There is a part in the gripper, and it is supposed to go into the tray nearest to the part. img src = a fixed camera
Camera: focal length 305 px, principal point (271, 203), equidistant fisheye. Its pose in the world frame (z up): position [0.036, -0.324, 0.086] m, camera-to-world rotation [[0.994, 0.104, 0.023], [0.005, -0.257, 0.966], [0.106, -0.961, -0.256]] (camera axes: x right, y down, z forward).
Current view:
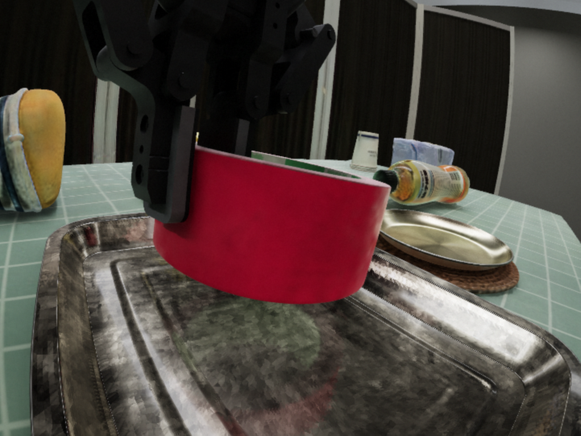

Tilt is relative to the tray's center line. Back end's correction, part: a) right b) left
b
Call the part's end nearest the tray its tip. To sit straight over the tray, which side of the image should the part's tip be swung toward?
Right
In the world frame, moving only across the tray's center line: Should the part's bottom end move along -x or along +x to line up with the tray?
+x
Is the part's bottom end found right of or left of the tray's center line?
Left
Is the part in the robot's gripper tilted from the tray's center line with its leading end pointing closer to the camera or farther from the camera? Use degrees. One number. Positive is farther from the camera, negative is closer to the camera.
-4
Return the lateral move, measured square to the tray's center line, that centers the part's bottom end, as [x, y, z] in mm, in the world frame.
[7.3, -28.7, 0.0]
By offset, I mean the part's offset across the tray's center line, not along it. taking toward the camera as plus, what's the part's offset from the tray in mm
-28.5 mm
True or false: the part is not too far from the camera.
False
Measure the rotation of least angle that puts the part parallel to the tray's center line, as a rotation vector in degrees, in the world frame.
[4, -5, 0]
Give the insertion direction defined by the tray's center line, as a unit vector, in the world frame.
[0.00, 0.00, -1.00]
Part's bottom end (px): (260, 248)
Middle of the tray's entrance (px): (273, 302)
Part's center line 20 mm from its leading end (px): (268, 208)
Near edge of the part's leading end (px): (251, 300)
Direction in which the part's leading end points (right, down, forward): [-0.20, 0.96, 0.19]
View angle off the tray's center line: 57°
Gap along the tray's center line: 10.9 mm
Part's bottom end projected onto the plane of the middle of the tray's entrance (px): (258, 268)
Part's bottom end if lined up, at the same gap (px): (276, 279)
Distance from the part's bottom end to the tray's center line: 29.6 mm
